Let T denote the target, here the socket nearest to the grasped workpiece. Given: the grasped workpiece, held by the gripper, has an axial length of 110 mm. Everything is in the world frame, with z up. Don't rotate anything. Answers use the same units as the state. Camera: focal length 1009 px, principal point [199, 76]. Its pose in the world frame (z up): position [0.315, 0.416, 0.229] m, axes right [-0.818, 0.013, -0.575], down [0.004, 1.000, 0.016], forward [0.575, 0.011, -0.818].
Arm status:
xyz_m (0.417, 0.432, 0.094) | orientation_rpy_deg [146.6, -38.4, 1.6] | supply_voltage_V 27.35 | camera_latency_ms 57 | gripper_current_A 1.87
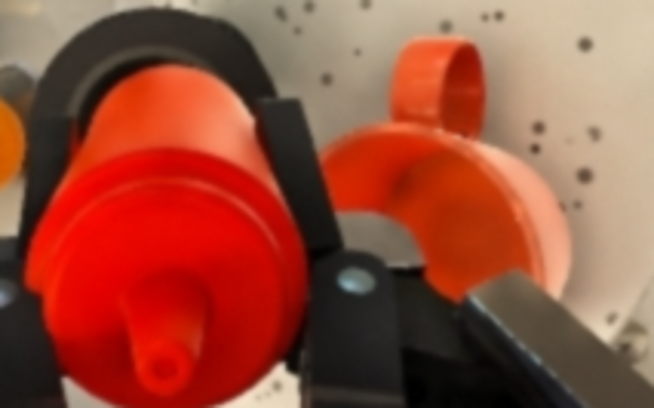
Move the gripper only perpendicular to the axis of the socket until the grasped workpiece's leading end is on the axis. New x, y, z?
(0.419, 0.431, 0.096)
